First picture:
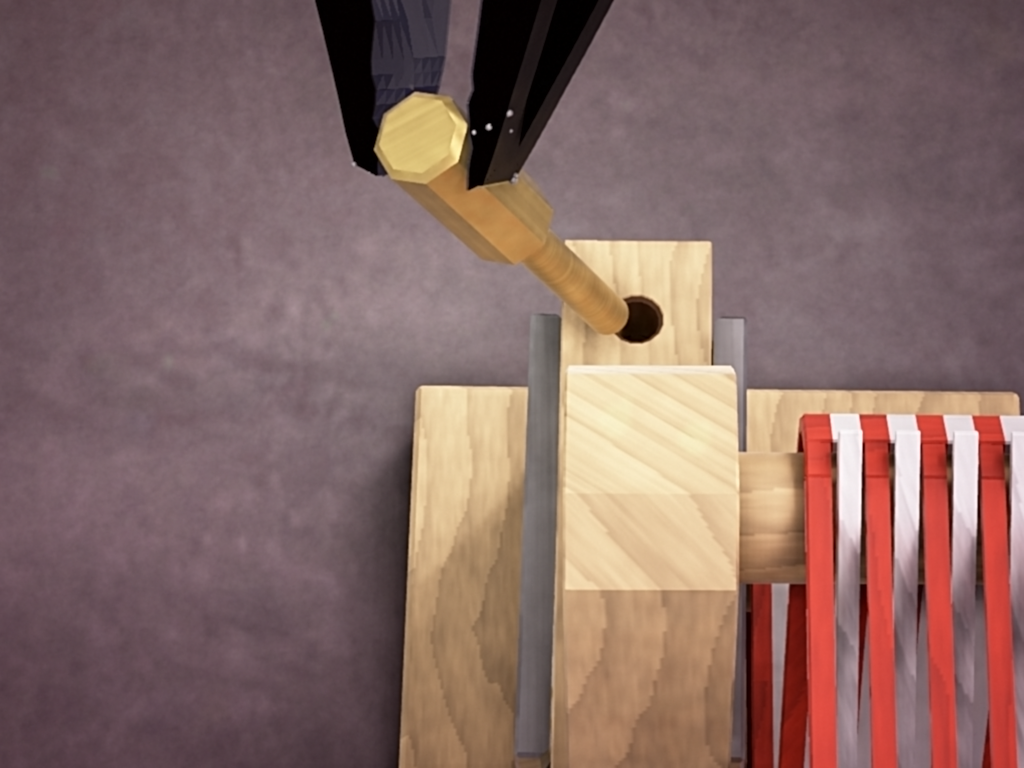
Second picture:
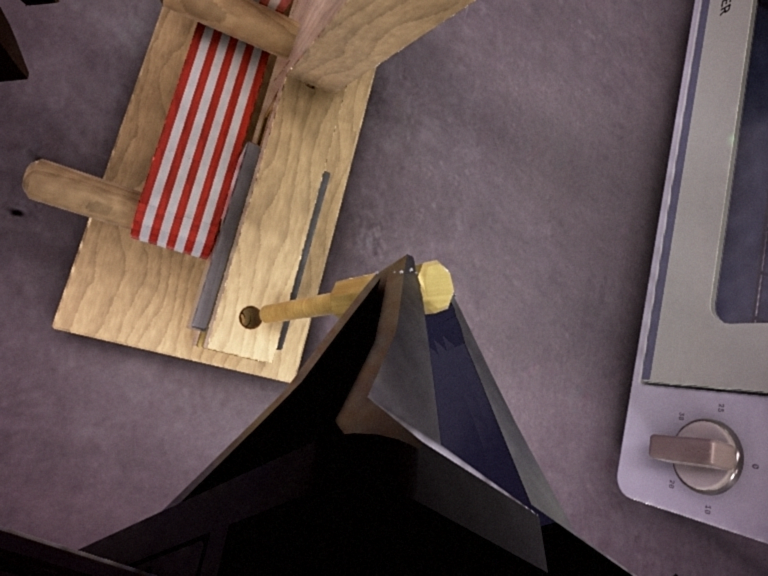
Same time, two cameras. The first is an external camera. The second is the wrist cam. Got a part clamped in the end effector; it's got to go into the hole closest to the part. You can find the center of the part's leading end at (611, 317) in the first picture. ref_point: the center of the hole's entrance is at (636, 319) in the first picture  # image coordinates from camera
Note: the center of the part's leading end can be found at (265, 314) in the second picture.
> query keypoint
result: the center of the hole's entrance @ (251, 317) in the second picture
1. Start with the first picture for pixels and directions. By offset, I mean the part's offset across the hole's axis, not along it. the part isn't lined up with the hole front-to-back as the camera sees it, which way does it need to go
back, away from the camera
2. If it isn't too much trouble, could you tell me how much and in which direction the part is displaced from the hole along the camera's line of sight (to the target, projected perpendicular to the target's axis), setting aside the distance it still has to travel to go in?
1.7 mm toward the camera
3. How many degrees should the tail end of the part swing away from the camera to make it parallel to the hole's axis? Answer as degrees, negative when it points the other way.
+8
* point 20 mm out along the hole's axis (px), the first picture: (636, 256)
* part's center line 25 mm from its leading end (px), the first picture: (554, 264)
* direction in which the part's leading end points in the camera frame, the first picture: [0.34, 0.28, 0.90]
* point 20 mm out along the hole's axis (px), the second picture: (262, 315)
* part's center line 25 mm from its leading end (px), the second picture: (309, 307)
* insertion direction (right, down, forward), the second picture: [-0.39, 0.08, 0.92]
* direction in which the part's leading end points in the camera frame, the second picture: [-0.67, 0.12, 0.73]
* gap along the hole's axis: 4.1 mm
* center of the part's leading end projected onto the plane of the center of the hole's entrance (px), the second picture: (262, 315)
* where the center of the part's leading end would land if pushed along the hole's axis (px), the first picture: (611, 330)
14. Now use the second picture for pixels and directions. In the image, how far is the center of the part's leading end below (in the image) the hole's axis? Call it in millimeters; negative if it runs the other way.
-0.9
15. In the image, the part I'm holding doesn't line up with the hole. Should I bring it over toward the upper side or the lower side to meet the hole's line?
lower
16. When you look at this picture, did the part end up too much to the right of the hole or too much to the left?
right
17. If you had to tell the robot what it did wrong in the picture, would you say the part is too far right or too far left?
I'd say it's too far right.
